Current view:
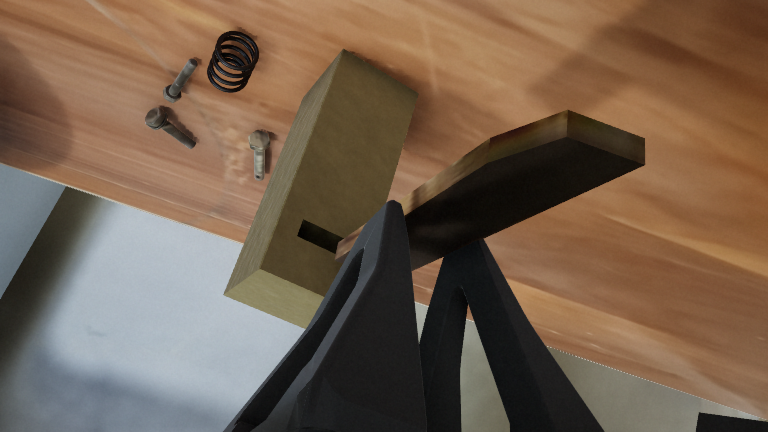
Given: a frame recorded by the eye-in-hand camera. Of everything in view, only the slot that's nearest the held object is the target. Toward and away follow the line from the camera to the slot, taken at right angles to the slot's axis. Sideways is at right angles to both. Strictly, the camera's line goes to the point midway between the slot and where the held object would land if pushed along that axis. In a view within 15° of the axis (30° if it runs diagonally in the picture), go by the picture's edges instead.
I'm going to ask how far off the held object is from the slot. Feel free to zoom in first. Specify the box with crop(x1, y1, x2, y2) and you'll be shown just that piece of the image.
crop(210, 150, 480, 420)
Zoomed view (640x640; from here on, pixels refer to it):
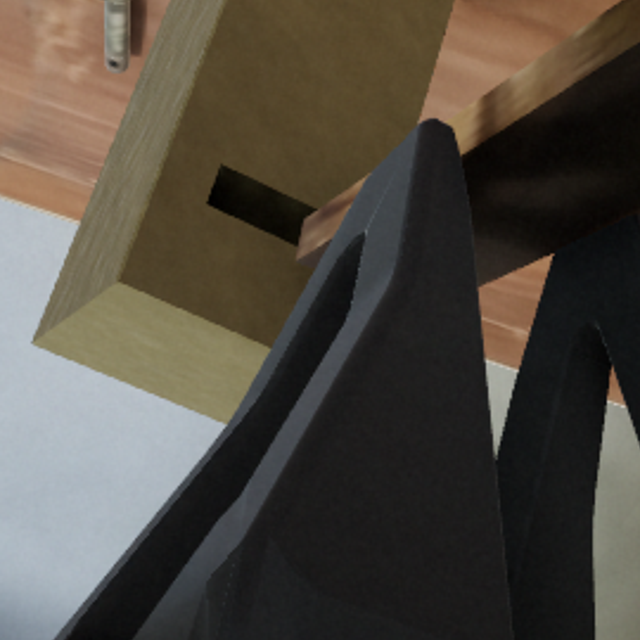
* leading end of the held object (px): (367, 265)
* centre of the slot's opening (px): (280, 215)
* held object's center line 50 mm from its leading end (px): (578, 149)
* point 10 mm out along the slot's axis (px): (309, 196)
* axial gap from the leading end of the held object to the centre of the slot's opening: 17.7 mm
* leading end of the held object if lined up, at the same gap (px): (333, 180)
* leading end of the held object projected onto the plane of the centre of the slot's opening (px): (311, 294)
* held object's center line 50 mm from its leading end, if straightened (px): (582, 154)
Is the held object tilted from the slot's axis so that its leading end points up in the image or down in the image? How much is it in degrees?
down, 1°
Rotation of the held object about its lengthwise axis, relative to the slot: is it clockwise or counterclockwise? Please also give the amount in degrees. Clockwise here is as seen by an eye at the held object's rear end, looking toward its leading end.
counterclockwise, 6°
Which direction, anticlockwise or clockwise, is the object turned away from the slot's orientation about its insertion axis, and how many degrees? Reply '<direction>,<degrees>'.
anticlockwise,6
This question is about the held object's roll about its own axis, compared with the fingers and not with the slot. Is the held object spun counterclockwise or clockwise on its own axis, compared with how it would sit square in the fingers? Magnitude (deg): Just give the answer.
counterclockwise, 6°
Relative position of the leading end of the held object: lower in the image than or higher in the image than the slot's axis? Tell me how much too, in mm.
lower, 12.0 mm
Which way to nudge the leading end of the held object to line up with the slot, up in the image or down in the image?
up
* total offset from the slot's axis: 12.2 mm
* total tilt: 1°
